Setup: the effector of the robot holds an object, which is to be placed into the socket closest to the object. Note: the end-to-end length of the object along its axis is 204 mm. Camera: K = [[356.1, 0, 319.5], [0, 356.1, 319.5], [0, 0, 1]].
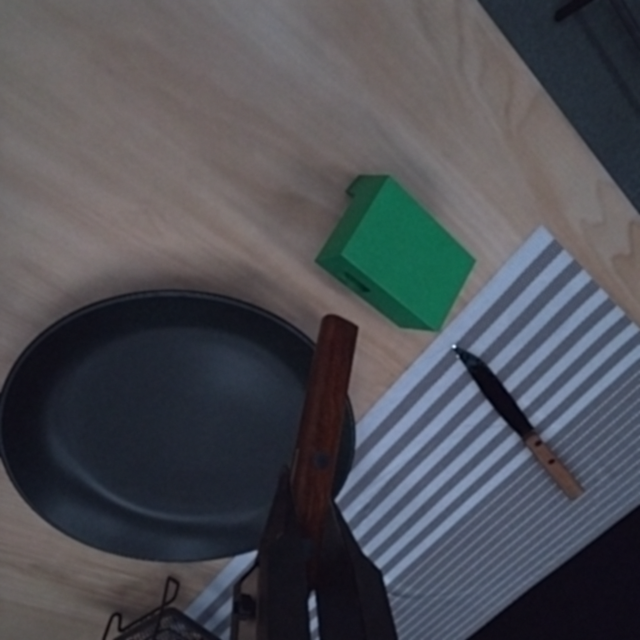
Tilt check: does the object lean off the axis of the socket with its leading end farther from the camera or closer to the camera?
farther
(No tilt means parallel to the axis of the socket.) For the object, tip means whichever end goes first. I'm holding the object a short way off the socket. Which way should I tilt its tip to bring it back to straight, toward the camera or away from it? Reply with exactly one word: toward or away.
toward
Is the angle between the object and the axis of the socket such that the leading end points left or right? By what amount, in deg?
16° left
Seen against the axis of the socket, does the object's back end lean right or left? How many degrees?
16° right
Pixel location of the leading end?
(339, 321)
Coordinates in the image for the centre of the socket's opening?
(352, 281)
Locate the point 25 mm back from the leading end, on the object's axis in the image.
(330, 370)
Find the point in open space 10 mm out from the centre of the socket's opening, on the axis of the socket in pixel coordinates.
(341, 299)
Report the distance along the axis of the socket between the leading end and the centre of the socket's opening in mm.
19 mm
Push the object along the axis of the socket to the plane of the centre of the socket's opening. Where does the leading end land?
(360, 286)
